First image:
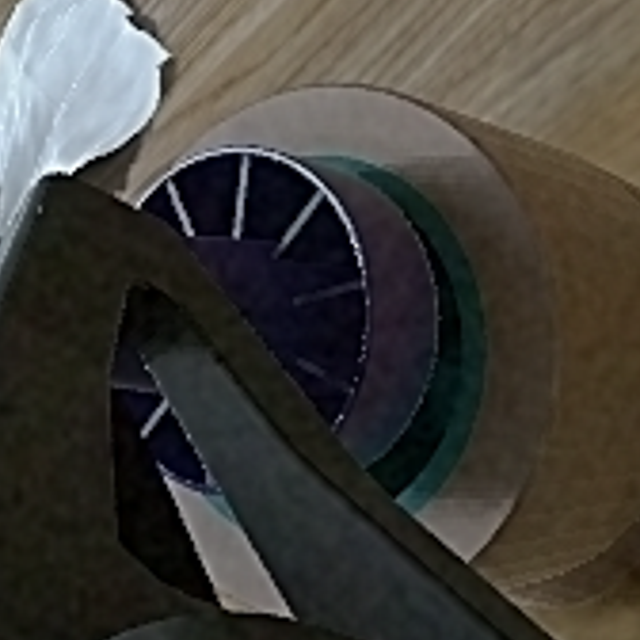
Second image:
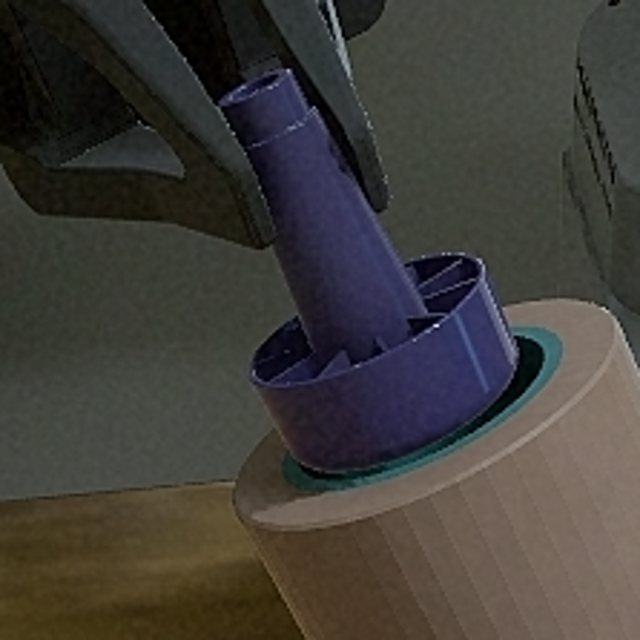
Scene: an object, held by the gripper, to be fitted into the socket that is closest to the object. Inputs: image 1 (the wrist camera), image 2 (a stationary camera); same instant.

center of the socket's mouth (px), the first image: (308, 353)
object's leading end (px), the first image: (310, 327)
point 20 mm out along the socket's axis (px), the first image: (196, 347)
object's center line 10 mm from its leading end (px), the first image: (255, 322)
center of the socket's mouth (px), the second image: (420, 405)
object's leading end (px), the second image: (409, 412)
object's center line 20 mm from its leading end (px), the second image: (350, 288)
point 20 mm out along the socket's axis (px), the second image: (360, 283)
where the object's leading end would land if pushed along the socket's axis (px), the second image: (411, 416)
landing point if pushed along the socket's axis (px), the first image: (313, 327)
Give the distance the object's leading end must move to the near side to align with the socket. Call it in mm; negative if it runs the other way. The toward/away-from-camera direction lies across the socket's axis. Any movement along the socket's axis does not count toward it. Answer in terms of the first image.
-0.4
